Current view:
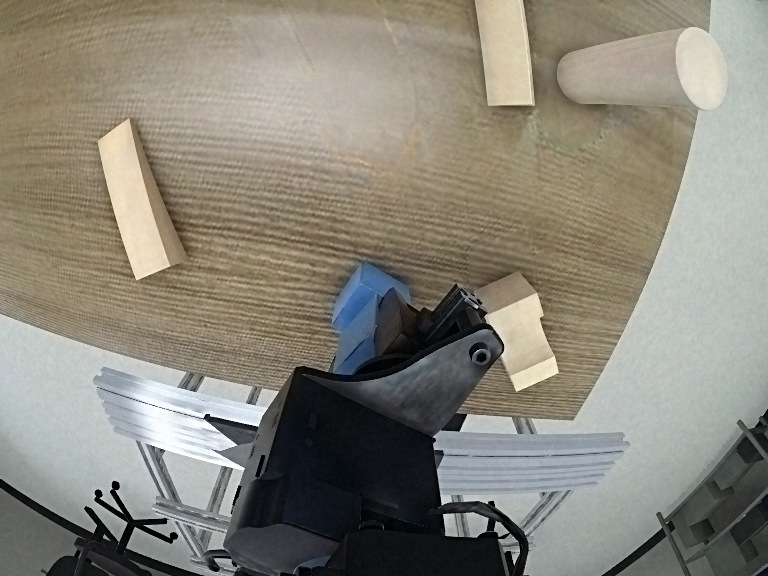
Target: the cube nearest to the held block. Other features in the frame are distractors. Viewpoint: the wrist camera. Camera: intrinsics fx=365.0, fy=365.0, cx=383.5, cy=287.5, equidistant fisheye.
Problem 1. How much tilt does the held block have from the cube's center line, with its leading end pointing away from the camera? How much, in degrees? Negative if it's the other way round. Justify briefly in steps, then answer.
If it were straight, the held block would be seen about 33° from end-on
It's seen about 32° from end-on
Its back end leans 33 - 32 = 1° toward the camera, so its leading end points away from the camera
Answer: 1
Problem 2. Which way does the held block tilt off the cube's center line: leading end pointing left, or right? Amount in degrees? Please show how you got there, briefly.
Leading end at (381, 331)
10 mm back along its center line: (381, 343)
If it were straight, that would be at (381, 344)
The difference has a component of 0.2 px left
At about 2.24 px/mm, that's 0.2 / 2.24 = 0.1 mm
Its back end leans asin(0.1 / 10) = 1° that way, so its leading end points right
Answer: right, 1°
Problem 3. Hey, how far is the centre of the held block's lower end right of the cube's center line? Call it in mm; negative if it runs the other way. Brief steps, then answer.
Leading end at (381, 331), cube at (371, 319)
Gap along the axis ≈ 10.7 mm
Pushed straight on, it lands at (381, 320)
Its miss has a component of 10.6 px right
Scale that way ≈ 2.02 px/mm
Offset = 10.6 / 2.02 = 5.2 mm
Answer: 5.2
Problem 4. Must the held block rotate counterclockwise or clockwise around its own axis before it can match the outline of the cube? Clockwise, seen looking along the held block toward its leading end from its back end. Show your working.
Across its leading end, its midline runs from (356, 314) to (405, 347)
Matched to the cube, that would run from (355, 317) to (407, 345)
So it's rolled about 6° clockwise
Answer: counterclockwise
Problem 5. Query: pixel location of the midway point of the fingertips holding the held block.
(382, 338)
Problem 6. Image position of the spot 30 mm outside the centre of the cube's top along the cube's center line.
(369, 356)
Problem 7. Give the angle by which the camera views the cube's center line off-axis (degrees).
31°
